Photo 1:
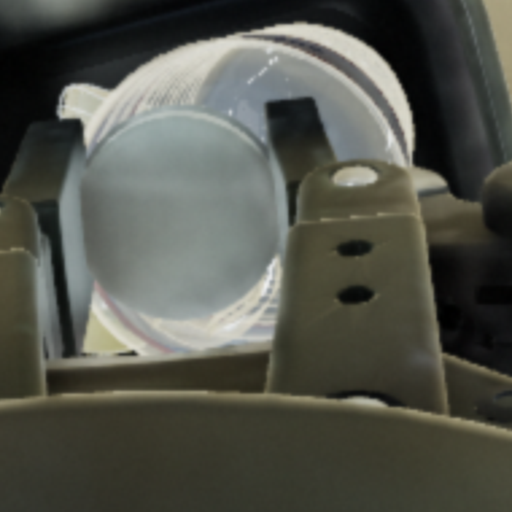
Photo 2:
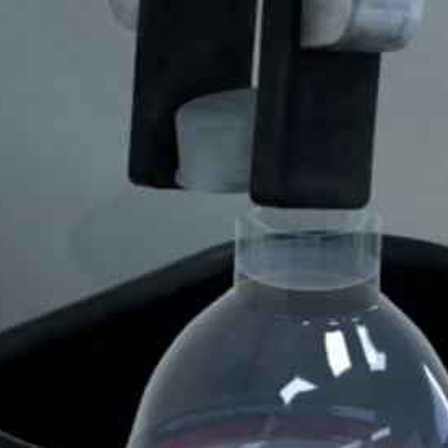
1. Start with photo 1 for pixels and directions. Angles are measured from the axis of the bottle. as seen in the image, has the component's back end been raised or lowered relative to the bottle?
it's been raised.

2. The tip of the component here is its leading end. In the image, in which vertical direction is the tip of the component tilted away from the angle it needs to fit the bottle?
Down

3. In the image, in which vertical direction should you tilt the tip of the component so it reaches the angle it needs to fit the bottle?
Up

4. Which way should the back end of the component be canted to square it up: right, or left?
It should be canted left.

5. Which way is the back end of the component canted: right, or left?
It's canted right.

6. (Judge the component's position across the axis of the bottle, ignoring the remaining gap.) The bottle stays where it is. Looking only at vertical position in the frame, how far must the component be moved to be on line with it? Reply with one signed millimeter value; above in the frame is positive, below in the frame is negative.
-10 mm
